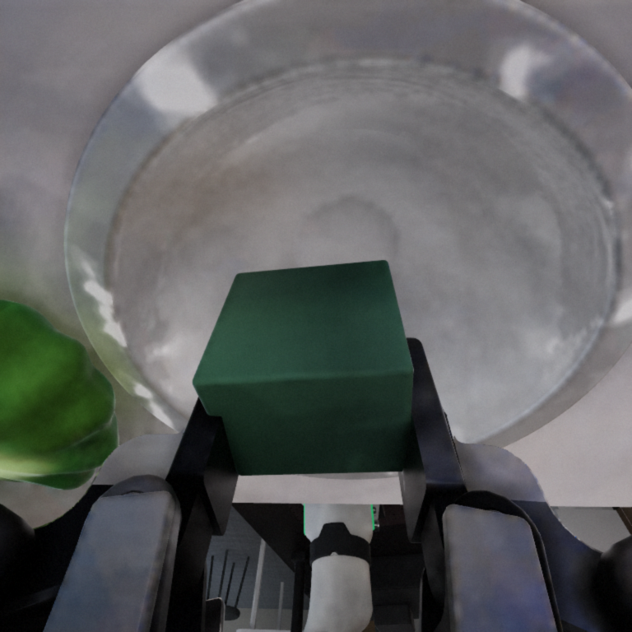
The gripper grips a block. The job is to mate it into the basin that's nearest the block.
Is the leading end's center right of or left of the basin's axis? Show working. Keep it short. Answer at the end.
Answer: Leading end at (317, 315), basin at (351, 346)
Gap along the axis ≈ 5.9 mm
Pushed straight in, it lands at (318, 302)
Its miss has a component of 32.1 px left
Scale that way ≈ 3.41 px/mm
Offset = 32.1 / 3.41 = 9.4 mm
Final answer: left

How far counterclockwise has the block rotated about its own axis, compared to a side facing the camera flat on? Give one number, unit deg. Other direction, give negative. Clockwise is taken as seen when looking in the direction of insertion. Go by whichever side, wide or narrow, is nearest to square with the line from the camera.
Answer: 10

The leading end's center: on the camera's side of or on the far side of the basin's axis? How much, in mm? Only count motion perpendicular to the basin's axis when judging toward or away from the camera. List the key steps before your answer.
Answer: Leading end at (317, 315), basin at (351, 346)
Gap along the axis ≈ 5.9 mm
Pushed straight in, it lands at (318, 302)
Its miss has a component of 44.1 px towards the camera
Scale that way ≈ 2.62 px/mm
Offset = 44.1 / 2.62 = 16.8 mm
Final answer: 16.8 mm to the camera's side

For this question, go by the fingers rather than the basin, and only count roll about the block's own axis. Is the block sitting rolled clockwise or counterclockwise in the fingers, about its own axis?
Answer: counterclockwise
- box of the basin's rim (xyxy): [108, 62, 617, 466]
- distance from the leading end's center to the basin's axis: 19.3 mm
